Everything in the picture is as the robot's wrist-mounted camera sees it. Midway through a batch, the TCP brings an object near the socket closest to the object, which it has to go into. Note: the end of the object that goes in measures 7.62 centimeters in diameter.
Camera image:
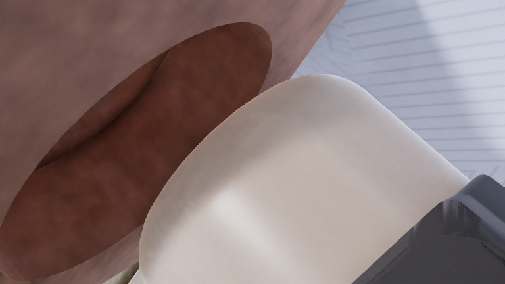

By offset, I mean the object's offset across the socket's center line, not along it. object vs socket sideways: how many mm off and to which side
14 mm, right
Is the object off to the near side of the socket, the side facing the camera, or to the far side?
far
